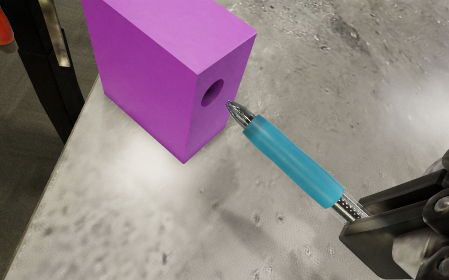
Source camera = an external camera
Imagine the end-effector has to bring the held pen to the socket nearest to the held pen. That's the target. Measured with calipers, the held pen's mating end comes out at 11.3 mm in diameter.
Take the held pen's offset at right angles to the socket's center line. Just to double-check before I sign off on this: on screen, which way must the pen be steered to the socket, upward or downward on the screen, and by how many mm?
Downward, 0.8 mm
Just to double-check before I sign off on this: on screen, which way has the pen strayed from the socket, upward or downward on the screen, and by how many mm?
Upward, 0.8 mm
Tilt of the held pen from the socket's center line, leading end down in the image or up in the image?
Up
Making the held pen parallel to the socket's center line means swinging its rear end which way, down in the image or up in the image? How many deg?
Up, 3°
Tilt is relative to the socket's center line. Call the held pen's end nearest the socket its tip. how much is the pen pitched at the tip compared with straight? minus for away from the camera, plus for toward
+7°
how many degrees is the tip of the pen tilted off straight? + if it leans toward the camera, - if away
+7°
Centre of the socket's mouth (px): [212, 93]
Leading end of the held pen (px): [227, 102]
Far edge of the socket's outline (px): [216, 96]
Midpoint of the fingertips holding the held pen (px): [367, 236]
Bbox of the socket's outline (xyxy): [201, 79, 223, 106]
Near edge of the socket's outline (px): [207, 89]
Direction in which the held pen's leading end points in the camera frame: [-0.74, -0.67, 0.10]
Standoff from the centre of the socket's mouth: 7.6 mm
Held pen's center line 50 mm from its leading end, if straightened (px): [333, 186]
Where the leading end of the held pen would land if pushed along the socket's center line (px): [212, 91]
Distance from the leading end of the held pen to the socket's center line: 1.6 mm
